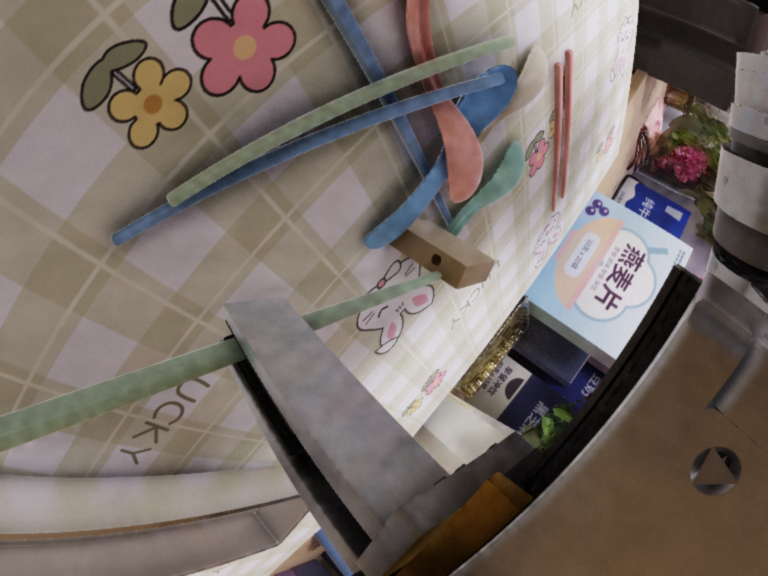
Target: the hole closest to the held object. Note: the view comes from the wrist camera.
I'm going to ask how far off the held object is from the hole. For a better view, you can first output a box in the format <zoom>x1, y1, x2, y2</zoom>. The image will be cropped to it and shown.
<zoom>380, 230, 480, 330</zoom>
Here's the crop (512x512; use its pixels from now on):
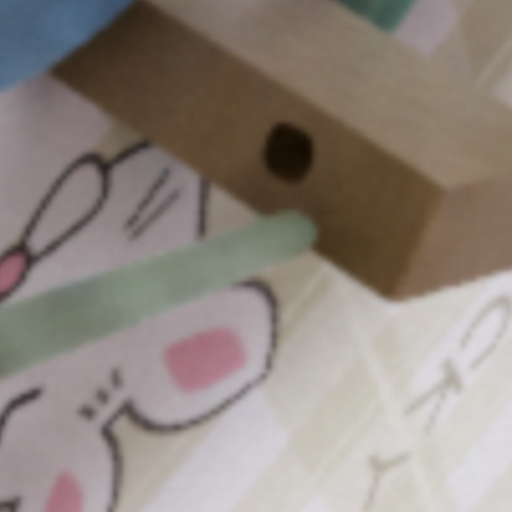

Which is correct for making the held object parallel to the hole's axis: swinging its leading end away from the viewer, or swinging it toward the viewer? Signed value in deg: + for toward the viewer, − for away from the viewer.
3

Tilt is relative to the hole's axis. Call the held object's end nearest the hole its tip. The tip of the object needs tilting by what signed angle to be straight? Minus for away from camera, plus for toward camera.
+3°

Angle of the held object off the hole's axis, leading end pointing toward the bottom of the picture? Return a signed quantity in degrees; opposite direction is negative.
-4

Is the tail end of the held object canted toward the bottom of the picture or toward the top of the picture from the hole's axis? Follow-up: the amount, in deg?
Down, 4°

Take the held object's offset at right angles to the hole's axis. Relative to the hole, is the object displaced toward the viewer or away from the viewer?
Toward the viewer

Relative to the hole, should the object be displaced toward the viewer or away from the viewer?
Away from the viewer

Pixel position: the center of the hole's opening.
x=288, y=153

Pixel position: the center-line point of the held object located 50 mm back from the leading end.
x=41, y=327

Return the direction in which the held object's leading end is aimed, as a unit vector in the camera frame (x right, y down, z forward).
[0.59, -0.20, 0.78]

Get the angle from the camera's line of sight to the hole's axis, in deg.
33°

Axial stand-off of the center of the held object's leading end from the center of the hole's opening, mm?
2.3 mm

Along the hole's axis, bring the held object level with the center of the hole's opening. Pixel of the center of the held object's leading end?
x=310, y=229

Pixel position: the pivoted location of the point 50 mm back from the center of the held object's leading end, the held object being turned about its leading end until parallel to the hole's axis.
x=9, y=294

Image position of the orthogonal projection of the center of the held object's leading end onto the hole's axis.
x=277, y=154

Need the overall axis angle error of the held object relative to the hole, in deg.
5°
